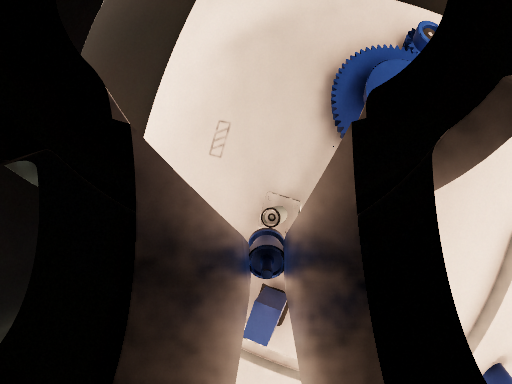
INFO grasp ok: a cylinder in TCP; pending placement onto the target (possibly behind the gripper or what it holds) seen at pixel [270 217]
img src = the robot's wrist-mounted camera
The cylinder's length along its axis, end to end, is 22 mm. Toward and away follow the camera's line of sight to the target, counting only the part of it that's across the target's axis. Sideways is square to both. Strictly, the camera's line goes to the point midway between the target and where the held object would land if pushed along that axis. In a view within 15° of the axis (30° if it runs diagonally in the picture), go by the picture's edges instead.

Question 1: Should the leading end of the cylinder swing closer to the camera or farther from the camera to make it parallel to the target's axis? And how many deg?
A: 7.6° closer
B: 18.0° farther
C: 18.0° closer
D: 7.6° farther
A

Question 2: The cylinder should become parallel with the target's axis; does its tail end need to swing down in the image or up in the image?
up

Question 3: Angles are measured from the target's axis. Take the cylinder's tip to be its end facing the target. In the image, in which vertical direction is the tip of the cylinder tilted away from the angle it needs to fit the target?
Up

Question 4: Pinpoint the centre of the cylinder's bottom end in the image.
(266,244)

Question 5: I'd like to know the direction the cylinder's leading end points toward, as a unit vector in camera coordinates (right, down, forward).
[0.04, -0.21, 0.98]

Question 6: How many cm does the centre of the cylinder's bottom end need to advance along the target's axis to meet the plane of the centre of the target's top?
0.52 cm

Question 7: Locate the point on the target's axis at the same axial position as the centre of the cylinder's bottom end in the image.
(266,219)

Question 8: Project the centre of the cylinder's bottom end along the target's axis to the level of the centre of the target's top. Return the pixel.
(270,241)
